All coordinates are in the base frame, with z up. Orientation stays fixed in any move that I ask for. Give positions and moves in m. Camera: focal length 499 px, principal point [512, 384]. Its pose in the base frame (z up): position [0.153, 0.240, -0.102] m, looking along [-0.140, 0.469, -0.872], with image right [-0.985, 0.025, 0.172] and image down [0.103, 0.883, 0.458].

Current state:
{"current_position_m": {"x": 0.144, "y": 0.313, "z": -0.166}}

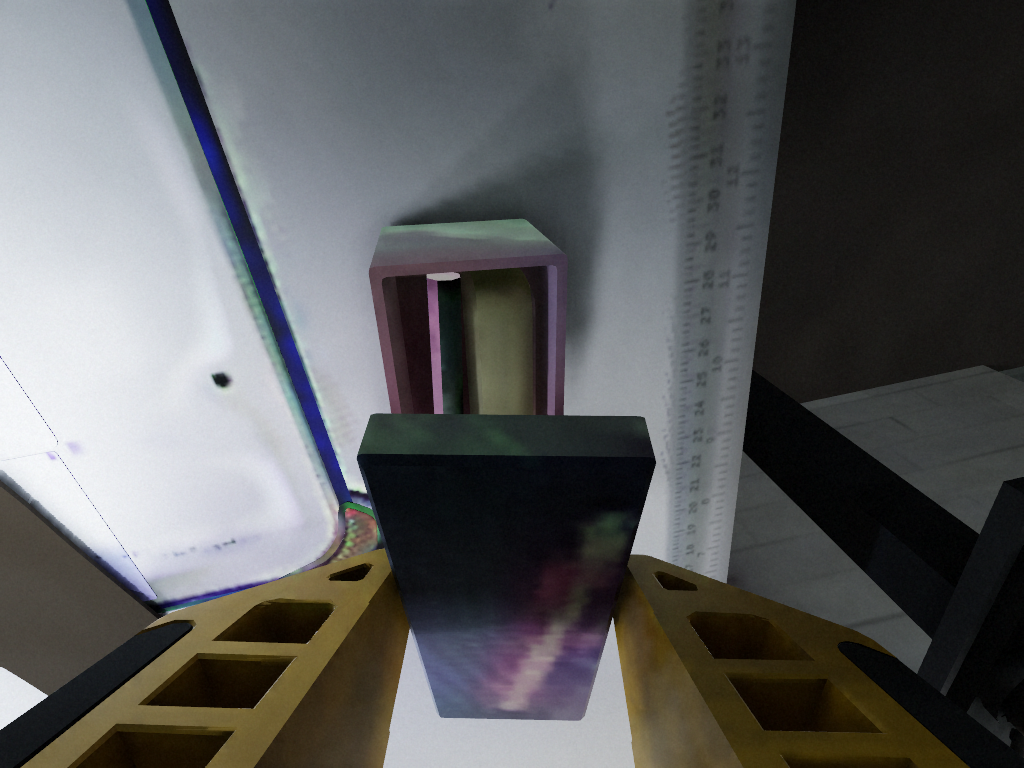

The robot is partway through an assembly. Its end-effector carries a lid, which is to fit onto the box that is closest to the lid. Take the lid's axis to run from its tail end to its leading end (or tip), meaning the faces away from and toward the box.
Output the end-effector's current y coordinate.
0.313 m
